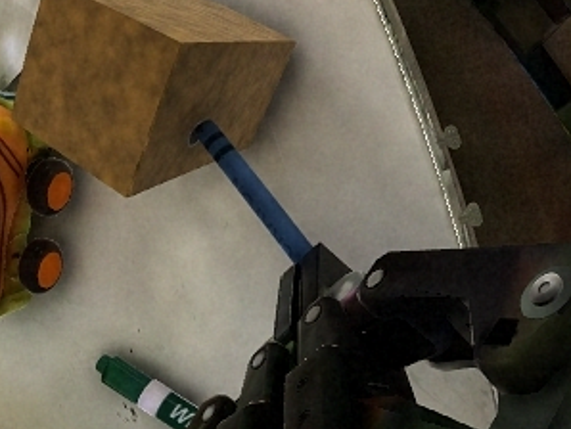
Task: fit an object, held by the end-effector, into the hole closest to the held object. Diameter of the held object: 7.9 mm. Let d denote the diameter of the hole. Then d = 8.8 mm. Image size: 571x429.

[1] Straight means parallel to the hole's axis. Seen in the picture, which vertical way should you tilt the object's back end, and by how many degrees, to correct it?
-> Up, 20°

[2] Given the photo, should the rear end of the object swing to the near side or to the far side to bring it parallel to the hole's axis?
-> far side

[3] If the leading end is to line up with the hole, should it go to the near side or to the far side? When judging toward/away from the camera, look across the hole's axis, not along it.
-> far side

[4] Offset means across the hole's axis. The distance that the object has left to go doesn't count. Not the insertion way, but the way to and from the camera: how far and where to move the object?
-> 2.8 mm farther from the camera
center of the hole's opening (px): [196, 133]
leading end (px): [203, 126]
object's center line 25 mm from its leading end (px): [246, 181]
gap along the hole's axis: 0.17 cm
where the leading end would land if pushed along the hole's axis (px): [199, 124]
